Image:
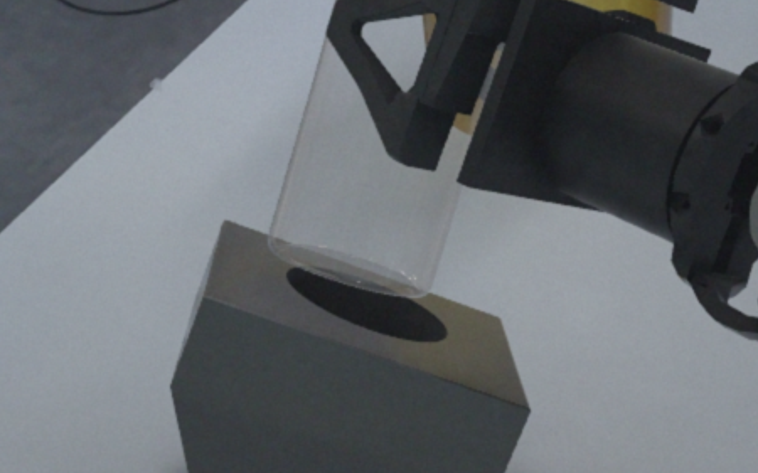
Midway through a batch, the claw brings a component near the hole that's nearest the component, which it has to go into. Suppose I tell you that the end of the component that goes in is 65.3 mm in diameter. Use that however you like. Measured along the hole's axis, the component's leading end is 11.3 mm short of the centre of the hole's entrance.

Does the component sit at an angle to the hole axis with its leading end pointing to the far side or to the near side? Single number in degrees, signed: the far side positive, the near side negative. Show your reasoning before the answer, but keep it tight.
If it were straight, the component would be seen about 75° from end-on
It's seen about 81° from end-on
Its back end leans 81 - 75 = 6° to the far side, so its leading end points to the near side
So: -6
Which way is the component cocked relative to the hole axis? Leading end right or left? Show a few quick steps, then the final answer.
Leading end at x=347, y=270
50 mm back along its center line: x=385, y=144
If it were straight, that would be at x=394, y=149
The difference has a component of 10.6 px left
At about 2.68 px/mm, that's 10.6 / 2.68 = 4.0 mm
Its back end leans asin(4.0 / 50) = 5° that way, so its leading end points right
So: right
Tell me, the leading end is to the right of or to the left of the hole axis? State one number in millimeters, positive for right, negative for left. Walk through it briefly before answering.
Leading end at x=347, y=270, hole at x=367, y=303
Gap along the axis ≈ 11.3 mm
Pushed straight in, it lands at x=337, y=297
Its miss has a component of 30.1 px left
Scale that way ≈ 2.61 px/mm
Offset = 30.1 / 2.61 = 11.5 mm
So: -11.5
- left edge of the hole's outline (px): x=287, y=271
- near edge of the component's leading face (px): x=341, y=283
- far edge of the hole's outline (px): x=374, y=282
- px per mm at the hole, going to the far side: 0.7
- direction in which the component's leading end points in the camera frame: [-0.29, 0.95, 0.15]
